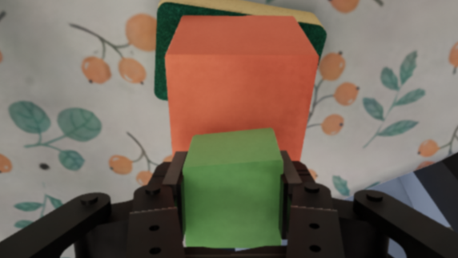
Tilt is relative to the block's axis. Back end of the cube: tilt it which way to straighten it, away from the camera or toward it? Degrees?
Away from the camera, 16°
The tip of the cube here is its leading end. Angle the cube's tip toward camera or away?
toward
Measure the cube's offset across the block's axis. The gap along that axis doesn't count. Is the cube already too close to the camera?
No
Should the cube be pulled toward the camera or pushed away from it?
pulled
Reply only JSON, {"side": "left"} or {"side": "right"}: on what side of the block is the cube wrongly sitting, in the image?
{"side": "left"}
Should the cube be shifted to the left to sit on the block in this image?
No
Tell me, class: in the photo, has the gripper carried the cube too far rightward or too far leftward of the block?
It has carried it too far leftward.
